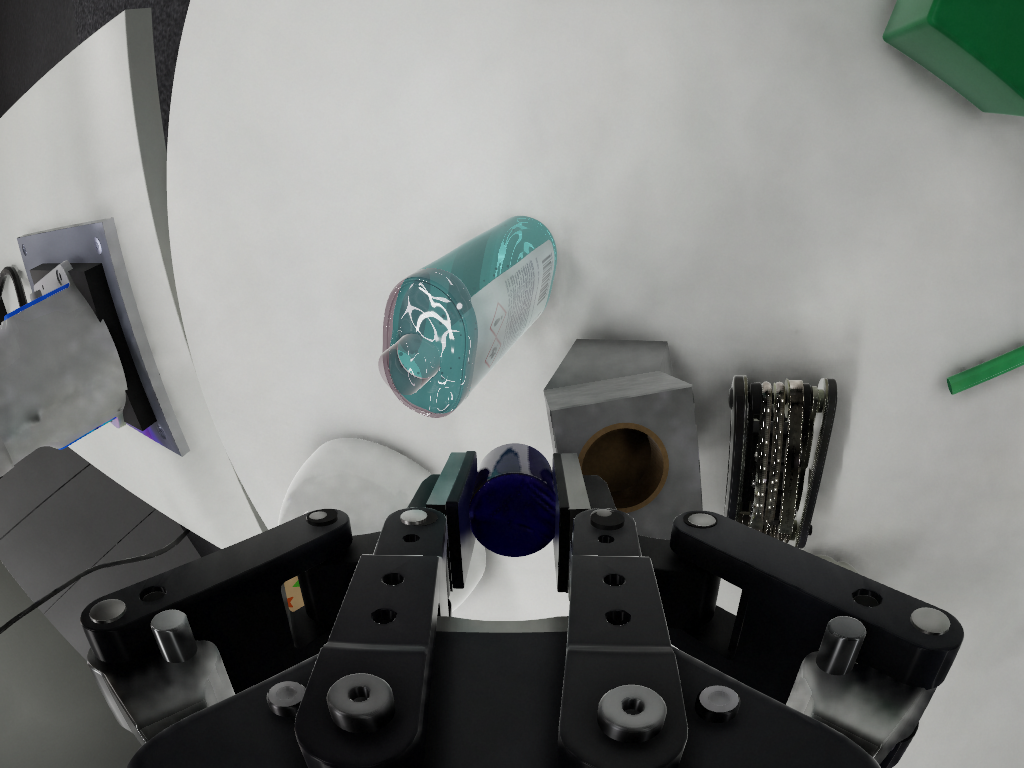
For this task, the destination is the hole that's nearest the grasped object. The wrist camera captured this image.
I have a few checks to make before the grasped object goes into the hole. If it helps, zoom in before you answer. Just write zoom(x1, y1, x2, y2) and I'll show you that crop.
zoom(240, 120, 780, 660)
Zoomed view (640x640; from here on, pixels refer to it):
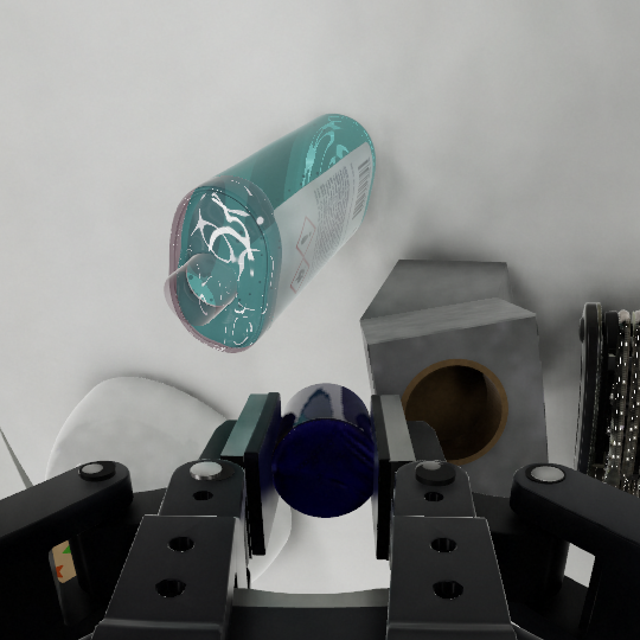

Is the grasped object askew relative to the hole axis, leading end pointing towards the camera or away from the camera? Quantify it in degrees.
Towards, 3°

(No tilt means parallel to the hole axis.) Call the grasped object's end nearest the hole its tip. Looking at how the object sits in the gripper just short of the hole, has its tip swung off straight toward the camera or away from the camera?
Its tip has swung 3° toward the camera.

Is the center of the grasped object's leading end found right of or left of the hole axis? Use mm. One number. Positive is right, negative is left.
-32

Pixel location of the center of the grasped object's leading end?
(325, 425)

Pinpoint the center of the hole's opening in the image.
(454, 414)

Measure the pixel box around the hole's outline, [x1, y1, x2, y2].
[405, 365, 501, 460]

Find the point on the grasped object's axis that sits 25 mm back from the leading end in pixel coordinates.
(325, 467)

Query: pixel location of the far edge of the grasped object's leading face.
(339, 463)

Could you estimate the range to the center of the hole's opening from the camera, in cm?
16.3 cm

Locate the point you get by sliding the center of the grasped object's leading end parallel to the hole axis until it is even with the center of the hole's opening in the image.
(325, 415)

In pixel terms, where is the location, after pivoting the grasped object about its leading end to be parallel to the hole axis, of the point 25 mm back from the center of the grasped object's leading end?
(324, 462)

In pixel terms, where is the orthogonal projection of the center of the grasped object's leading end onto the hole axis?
(460, 423)
